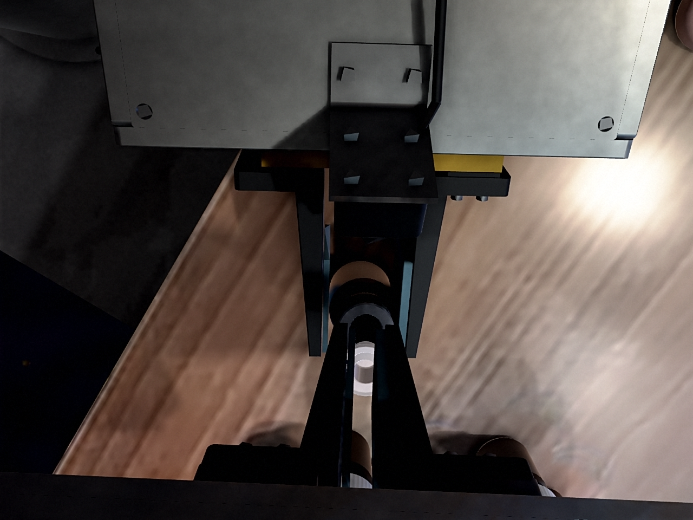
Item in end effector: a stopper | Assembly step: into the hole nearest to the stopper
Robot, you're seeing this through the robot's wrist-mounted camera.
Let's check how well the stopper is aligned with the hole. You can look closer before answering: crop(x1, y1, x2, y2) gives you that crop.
crop(300, 300, 420, 420)
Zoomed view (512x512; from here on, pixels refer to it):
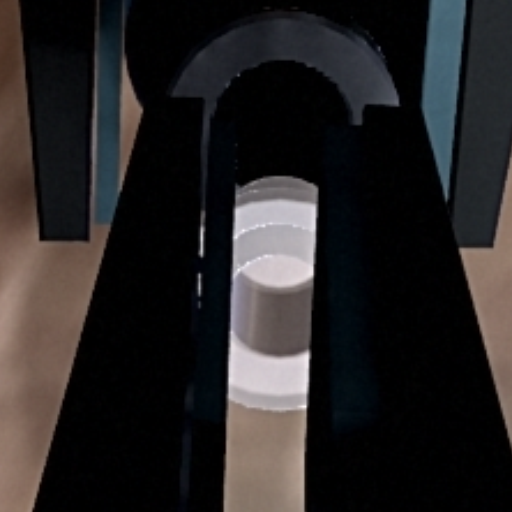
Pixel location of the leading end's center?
[280, 234]
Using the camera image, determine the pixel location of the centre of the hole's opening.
[281, 129]
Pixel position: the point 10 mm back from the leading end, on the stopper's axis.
[279, 292]
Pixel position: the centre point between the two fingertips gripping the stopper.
[276, 293]
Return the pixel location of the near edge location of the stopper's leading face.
[271, 174]
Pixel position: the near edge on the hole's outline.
[272, 64]
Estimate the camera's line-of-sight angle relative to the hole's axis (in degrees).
21.7
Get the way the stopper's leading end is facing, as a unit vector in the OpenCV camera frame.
[0.03, -0.28, 0.96]
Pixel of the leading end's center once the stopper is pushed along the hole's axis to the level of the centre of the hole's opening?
[276, 203]
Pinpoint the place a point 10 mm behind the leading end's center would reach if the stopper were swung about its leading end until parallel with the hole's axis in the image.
[287, 290]
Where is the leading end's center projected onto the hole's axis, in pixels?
[285, 158]
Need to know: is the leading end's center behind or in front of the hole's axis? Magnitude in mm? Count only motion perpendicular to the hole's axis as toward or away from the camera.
6.2 mm behind
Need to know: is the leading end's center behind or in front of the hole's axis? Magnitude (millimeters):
6.2 mm behind
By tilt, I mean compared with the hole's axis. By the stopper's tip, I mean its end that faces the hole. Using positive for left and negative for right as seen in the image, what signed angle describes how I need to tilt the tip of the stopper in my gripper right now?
3.3°
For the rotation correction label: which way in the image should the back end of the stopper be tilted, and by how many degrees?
Right, 3.3°
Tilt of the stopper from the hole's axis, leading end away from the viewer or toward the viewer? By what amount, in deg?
0.6° toward
